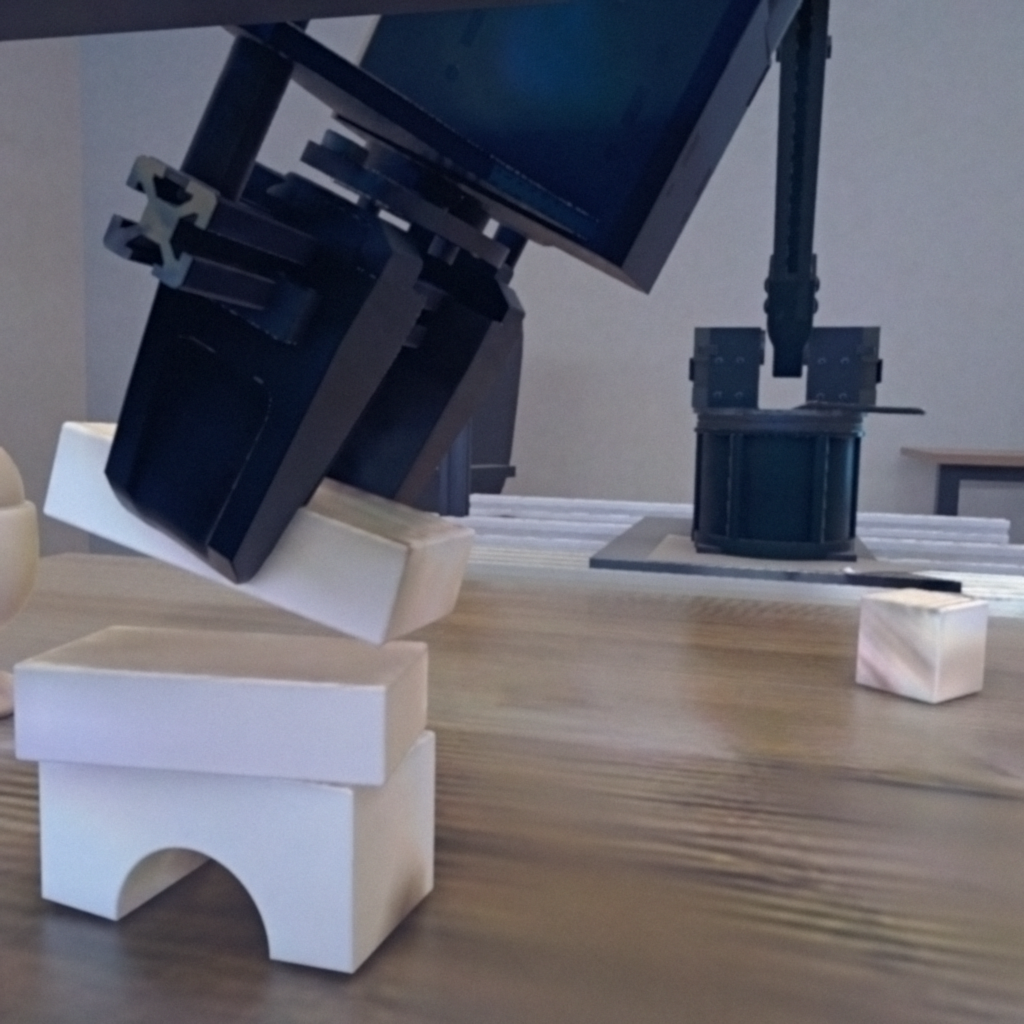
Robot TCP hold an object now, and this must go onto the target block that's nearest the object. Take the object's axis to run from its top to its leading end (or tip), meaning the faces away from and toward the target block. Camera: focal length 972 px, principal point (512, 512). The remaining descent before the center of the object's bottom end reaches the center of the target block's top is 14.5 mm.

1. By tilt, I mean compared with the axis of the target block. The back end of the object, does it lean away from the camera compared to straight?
No
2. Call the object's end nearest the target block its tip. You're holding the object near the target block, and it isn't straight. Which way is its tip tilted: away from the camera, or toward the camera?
away
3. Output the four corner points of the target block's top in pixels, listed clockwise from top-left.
(7, 664), (111, 624), (430, 641), (387, 687)
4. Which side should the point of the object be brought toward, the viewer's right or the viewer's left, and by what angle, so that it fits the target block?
The viewer's right, 14°
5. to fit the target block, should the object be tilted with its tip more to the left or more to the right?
right
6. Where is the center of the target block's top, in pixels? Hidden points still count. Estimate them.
(233, 652)
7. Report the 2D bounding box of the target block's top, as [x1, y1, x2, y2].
[7, 624, 430, 687]
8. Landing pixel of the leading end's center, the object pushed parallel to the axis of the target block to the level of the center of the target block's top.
(254, 655)
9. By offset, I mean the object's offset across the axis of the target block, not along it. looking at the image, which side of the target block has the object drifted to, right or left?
right
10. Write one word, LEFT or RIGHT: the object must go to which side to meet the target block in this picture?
LEFT
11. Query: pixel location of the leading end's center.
(254, 566)
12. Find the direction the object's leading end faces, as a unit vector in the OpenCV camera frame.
[-0.28, 0.95, 0.15]
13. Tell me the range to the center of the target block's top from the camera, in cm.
16.7 cm
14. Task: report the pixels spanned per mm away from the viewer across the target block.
1.5
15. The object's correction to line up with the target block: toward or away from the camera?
Away
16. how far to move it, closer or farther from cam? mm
farther, 2.9 mm
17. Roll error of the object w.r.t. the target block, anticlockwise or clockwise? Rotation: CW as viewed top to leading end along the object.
clockwise
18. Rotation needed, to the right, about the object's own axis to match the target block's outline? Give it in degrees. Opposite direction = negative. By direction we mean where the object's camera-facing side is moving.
10
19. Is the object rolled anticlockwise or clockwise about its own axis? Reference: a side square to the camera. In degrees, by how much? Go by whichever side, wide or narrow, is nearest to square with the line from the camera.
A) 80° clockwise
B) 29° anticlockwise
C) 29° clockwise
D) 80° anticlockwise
C
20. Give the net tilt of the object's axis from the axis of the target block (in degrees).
15
